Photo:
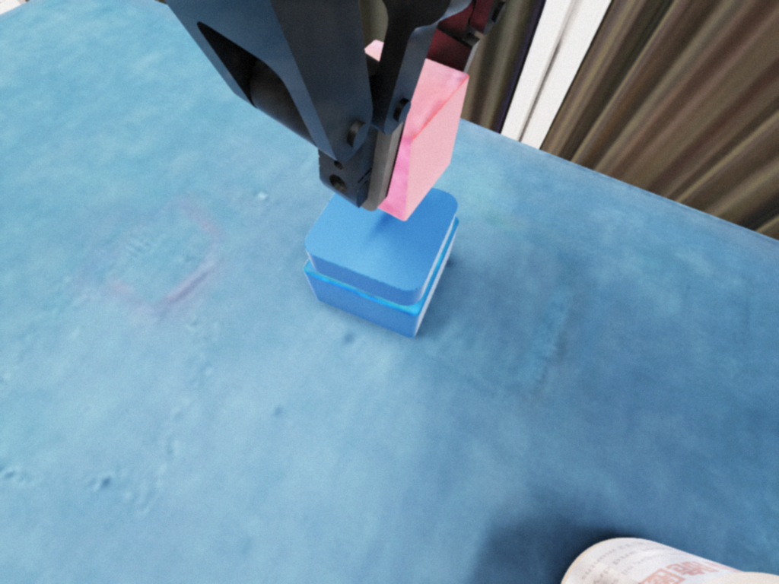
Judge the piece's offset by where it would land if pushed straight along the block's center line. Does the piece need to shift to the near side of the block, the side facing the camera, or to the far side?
far

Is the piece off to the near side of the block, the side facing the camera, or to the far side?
near

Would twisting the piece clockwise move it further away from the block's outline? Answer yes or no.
Yes

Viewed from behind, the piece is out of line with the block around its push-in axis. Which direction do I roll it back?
Counterclockwise

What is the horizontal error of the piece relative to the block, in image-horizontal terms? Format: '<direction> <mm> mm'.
right 3 mm

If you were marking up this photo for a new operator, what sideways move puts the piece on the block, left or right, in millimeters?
Left, 3 mm

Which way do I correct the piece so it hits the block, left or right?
left
